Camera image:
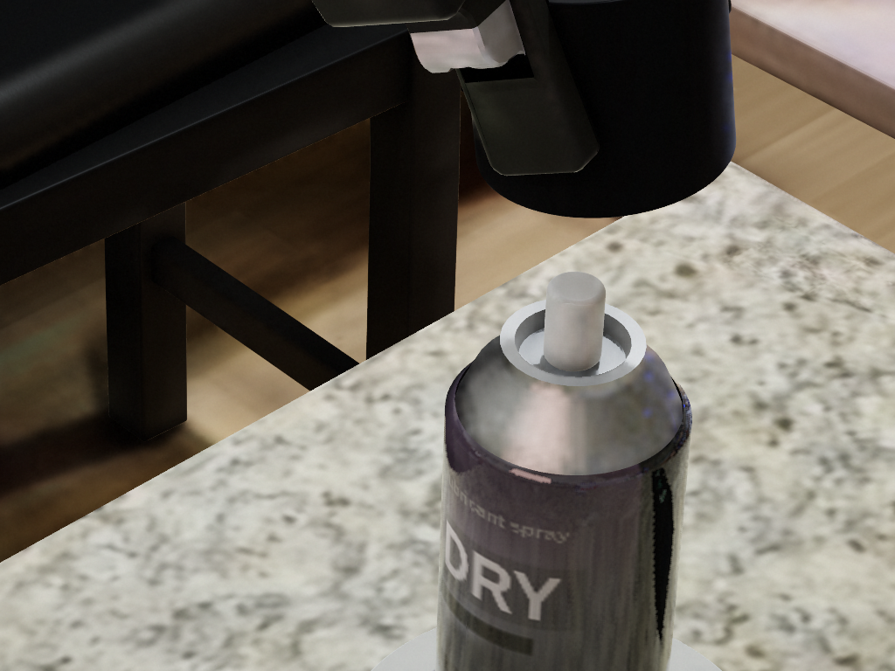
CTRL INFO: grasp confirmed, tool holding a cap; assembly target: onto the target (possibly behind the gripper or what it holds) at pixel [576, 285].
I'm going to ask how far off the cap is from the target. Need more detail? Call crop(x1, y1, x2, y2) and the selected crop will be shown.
crop(405, 0, 895, 490)
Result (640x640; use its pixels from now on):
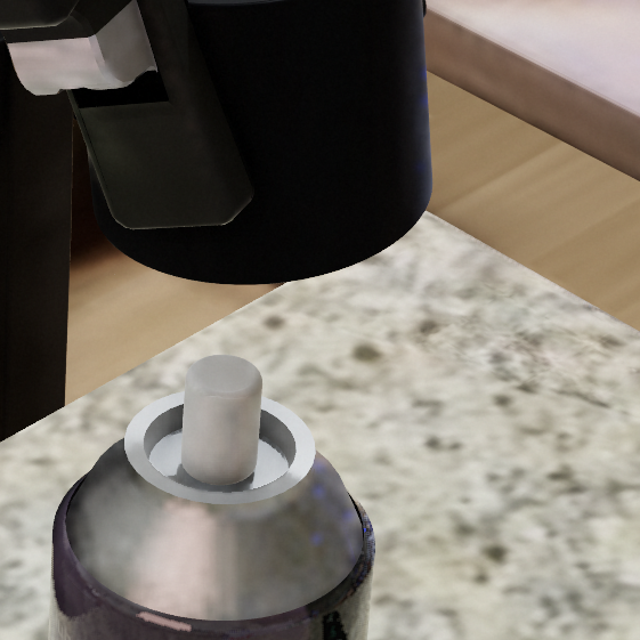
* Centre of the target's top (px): [224, 373]
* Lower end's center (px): [262, 192]
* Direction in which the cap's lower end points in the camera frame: [0.09, 0.82, 0.57]
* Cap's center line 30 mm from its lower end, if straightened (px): [274, 23]
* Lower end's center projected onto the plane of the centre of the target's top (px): [250, 363]
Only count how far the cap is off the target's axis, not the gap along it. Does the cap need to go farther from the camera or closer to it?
Closer to the camera, by 2.9 mm.
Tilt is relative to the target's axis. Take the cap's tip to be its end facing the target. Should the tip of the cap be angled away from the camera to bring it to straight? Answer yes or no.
yes
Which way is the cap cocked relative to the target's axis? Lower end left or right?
Right
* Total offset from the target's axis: 4.9 mm
